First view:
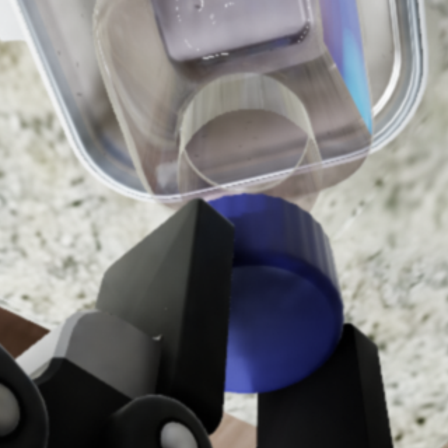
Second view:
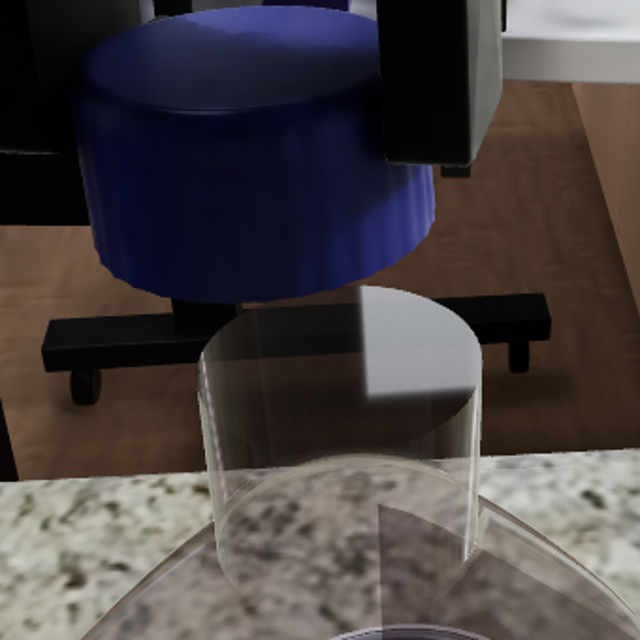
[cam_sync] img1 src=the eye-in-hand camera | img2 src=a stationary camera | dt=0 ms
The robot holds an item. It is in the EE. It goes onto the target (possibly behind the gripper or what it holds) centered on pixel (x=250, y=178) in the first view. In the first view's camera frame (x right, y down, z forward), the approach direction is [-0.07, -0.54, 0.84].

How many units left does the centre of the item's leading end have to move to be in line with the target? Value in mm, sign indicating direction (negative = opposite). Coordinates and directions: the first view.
-2.1

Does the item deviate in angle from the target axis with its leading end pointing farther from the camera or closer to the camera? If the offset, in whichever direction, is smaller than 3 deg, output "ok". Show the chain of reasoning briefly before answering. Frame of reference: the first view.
If it were straight, the item would be seen about 32° from end-on
It's seen about 37° from end-on
Its back end leans 37 - 32 = 5° farther from the camera, so its leading end points closer to the camera
Answer: closer

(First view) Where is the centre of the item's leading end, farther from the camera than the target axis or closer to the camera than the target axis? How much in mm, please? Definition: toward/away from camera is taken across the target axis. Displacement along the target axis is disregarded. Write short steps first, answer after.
The first view: leading end at [246, 269], target at [250, 178]
The second view: leading end at [270, 219], target at [343, 363]
Let g be the gap along the axis, d the offset away from the first view's camera, and s the offset to the right in the first view
s ≈ -2.1 mm
In the first view it looks 15.6 mm out along the axis: 0.42 g + 0.91 d + 0.02 s = 15.6
In the second view it looks 14.1 mm out along the axis: 0.8 g + 0.49 d - 0.36 s = 14.1
Solving: g = 8.6 mm, d = 13.2 mm
Answer: farther, 13.2 mm

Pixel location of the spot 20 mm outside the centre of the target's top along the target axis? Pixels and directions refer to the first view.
[256, 233]

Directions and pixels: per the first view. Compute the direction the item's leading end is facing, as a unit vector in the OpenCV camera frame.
[-0.08, -0.61, 0.79]

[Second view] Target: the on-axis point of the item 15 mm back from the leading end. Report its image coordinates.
[250, 71]

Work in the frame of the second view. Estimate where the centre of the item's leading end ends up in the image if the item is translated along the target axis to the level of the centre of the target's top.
[276, 294]

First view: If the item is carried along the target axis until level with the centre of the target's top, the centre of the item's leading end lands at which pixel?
[244, 244]

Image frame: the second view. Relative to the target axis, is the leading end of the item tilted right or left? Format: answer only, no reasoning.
right

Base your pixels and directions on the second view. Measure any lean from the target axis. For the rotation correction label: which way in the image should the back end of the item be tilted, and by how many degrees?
Right, 3°
